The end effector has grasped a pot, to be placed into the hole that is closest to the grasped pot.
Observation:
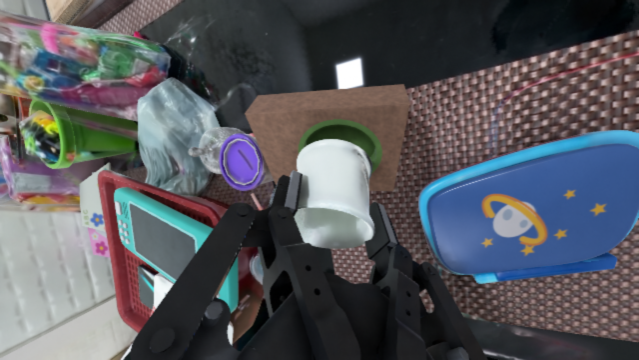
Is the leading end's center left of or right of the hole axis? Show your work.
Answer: Leading end at [333, 166], hole at [338, 156]
Gap along the axis ≈ 15.1 mm
Pushed straight in, it lands at [335, 155]
Its miss has a component of 3.6 px left
Scale that way ≈ 1.08 px/mm
Offset = 3.6 / 1.08 = 3.3 mm
=> Left
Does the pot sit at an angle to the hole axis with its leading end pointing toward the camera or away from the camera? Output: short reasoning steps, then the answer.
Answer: Leading end at [333, 166]
50 mm back along its center line: [327, 217]
If it were straight, that would be at [327, 214]
The difference has a component of 2.6 px away from the camera
At about 0.75 px/mm, that's 2.6 / 0.75 = 3.5 mm
Its back end leans asin(3.5 / 50) = 4° that way, so its leading end points toward the camera
=> Toward
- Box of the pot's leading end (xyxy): [297, 138, 371, 188]
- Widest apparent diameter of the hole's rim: 74 px
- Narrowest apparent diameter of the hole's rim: 56 px
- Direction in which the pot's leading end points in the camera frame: [0.14, -0.78, 0.61]
